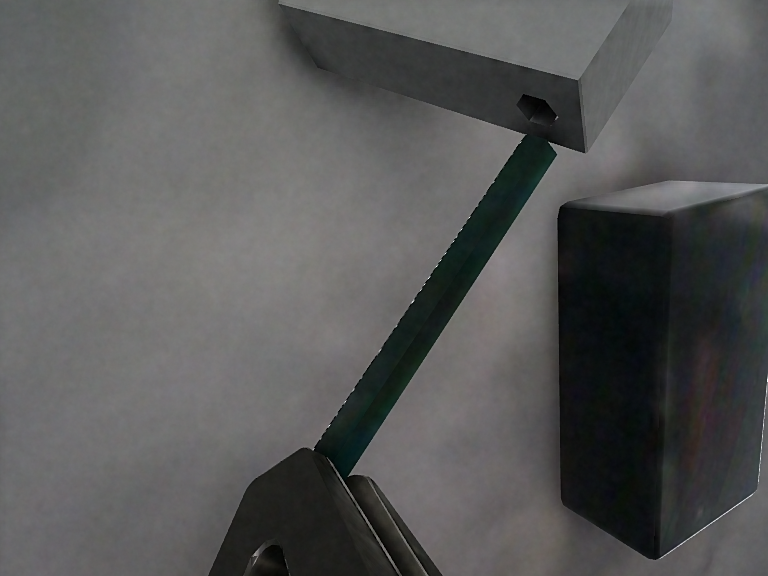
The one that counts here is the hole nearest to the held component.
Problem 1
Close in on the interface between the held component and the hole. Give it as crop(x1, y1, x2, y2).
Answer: crop(410, 70, 650, 310)
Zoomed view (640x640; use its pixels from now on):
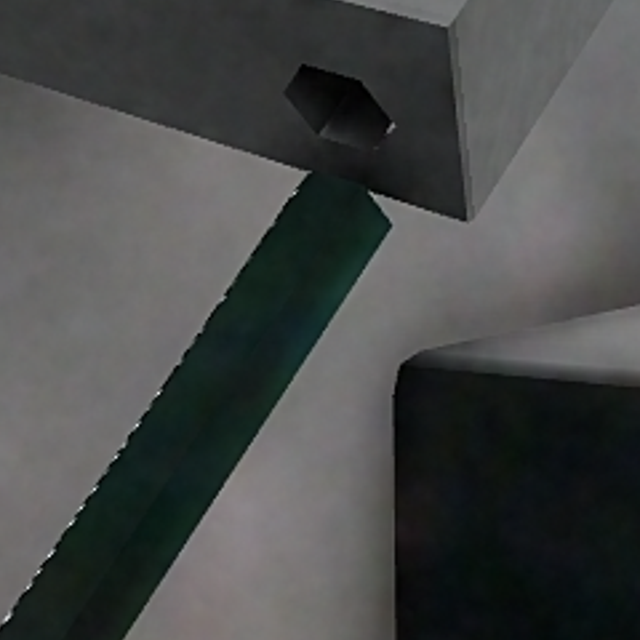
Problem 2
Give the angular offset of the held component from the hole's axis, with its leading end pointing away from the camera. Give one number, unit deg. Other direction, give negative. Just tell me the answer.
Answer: 4
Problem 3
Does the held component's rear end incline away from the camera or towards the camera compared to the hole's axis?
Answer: towards
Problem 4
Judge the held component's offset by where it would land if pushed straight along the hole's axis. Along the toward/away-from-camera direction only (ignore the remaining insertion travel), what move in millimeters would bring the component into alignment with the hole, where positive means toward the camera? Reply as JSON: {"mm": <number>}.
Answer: {"mm": 6}
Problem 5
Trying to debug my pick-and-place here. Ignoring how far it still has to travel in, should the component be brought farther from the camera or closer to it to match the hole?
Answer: Closer
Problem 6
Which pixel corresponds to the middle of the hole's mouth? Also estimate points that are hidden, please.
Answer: (338, 109)
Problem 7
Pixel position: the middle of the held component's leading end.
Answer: (341, 209)
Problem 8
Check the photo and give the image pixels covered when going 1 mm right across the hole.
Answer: 14.7
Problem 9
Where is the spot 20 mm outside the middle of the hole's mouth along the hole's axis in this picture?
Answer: (183, 341)
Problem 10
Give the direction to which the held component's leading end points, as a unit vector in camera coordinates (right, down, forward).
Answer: [0.55, -0.80, 0.23]
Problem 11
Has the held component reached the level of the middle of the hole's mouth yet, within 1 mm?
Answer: no
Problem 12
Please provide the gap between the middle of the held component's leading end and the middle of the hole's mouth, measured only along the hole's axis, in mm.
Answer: 3 mm
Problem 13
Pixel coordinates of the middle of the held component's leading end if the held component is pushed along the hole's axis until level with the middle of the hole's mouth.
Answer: (362, 177)
